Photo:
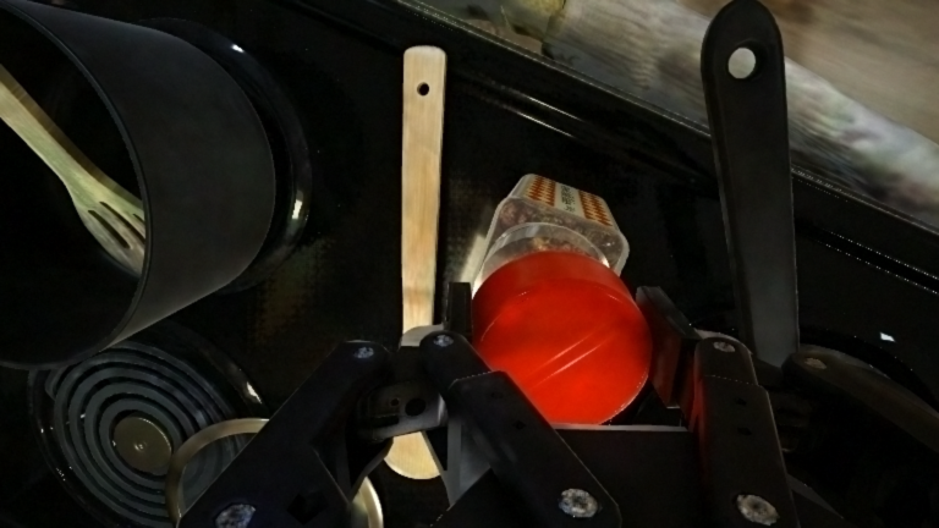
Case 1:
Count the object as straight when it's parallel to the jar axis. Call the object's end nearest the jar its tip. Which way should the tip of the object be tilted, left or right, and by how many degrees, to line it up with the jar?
Right, 11 degrees
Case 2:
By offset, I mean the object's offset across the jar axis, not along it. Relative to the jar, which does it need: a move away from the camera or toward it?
toward
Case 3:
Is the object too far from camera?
Yes
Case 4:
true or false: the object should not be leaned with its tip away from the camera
false
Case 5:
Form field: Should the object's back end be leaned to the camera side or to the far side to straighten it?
The back end should be leaned 7° to the camera side.
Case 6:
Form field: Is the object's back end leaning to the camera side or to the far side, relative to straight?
The back end leans 7° to the far side.
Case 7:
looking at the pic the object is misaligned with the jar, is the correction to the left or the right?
to the left
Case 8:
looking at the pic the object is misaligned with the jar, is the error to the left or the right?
to the right
